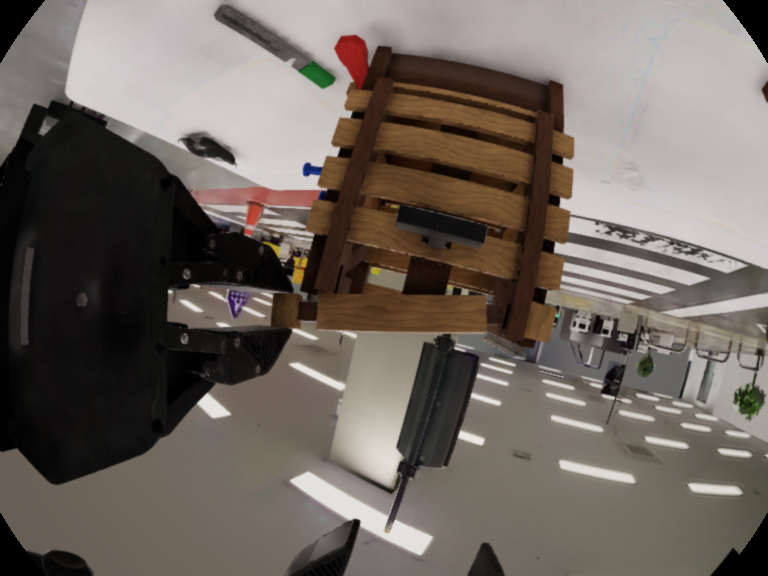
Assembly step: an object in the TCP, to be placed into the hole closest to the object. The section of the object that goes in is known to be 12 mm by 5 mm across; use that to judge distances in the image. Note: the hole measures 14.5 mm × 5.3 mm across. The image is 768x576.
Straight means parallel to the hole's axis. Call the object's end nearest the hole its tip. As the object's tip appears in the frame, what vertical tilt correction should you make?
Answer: Tip tilted down
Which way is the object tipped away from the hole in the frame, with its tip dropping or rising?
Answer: rising
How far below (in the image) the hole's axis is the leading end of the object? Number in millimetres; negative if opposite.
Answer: -0.3
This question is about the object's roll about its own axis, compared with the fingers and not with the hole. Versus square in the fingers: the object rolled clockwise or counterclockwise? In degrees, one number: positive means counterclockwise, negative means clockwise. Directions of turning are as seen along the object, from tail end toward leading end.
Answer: 8
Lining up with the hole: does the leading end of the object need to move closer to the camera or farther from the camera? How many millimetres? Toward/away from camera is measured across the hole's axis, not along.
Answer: Can't tell exactly from this view: somewhere between 7.0 mm closer and 2.0 mm farther. I'd look again from closer, or from another side.
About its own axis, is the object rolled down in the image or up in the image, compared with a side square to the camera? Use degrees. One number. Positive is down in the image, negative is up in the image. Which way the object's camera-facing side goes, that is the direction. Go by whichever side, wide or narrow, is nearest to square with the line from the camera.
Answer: -8
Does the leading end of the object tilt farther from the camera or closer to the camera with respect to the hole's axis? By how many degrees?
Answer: farther, 1°
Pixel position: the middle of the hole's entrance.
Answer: (506, 316)
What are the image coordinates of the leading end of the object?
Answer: (501, 314)
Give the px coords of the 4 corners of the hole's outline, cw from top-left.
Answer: (507, 304), (510, 304), (504, 328), (502, 327)
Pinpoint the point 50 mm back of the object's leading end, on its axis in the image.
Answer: (419, 314)
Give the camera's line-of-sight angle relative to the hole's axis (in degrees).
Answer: 74°
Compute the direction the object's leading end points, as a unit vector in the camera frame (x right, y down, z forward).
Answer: [0.99, 0.01, -0.11]
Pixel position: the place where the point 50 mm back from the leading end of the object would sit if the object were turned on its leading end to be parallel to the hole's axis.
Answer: (421, 295)
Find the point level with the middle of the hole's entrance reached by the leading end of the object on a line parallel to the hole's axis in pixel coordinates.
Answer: (506, 315)
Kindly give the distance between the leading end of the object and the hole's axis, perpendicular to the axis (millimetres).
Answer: 0.4 mm
